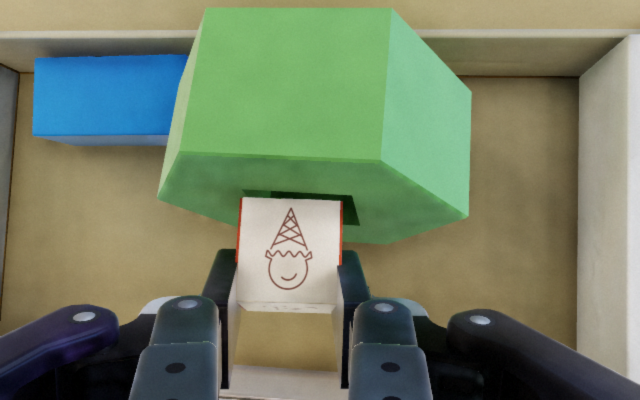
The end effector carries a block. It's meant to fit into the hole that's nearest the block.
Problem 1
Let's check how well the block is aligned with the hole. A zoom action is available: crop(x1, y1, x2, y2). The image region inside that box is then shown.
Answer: crop(170, 130, 400, 360)
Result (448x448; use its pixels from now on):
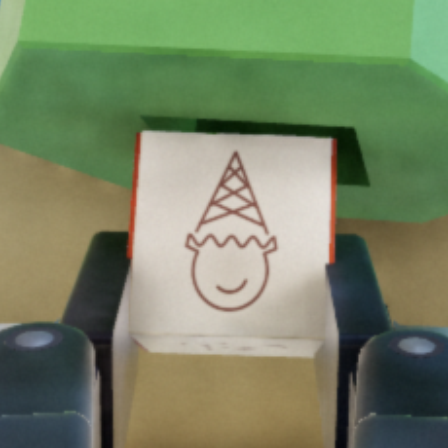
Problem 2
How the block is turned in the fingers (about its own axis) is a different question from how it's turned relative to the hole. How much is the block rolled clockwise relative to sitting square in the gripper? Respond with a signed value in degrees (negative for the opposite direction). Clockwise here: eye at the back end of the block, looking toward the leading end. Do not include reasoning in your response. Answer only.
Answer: -2
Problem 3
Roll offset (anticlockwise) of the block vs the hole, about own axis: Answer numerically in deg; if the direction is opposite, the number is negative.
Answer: -9
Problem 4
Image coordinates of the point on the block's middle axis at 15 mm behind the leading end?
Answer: (235, 259)
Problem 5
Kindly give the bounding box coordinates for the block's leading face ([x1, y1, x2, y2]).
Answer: [136, 129, 337, 185]
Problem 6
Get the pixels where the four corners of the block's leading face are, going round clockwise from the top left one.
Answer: (136, 129), (337, 136), (326, 185), (156, 179)
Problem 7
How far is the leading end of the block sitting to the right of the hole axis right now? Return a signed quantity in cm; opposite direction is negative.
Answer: -0.3
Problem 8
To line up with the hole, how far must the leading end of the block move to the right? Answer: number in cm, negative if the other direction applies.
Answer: 0.3
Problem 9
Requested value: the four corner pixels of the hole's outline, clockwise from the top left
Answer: (139, 115), (354, 127), (370, 186), (189, 175)
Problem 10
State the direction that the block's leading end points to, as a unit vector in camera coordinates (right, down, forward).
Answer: [0.03, -0.96, 0.28]
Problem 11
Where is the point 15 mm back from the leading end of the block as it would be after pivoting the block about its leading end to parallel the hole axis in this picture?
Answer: (227, 258)
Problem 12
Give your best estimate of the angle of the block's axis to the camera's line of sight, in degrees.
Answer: 75
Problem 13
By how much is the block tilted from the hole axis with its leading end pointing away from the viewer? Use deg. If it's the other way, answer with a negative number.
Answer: 0
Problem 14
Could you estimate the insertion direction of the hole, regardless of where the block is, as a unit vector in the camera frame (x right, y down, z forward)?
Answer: [0.10, -0.95, 0.29]
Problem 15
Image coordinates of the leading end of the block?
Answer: (239, 159)
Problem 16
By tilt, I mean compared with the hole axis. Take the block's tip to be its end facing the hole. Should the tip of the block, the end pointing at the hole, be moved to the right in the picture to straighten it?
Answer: Yes
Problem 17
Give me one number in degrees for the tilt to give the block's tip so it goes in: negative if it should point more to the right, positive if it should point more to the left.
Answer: -4°
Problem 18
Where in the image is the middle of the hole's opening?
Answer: (263, 153)
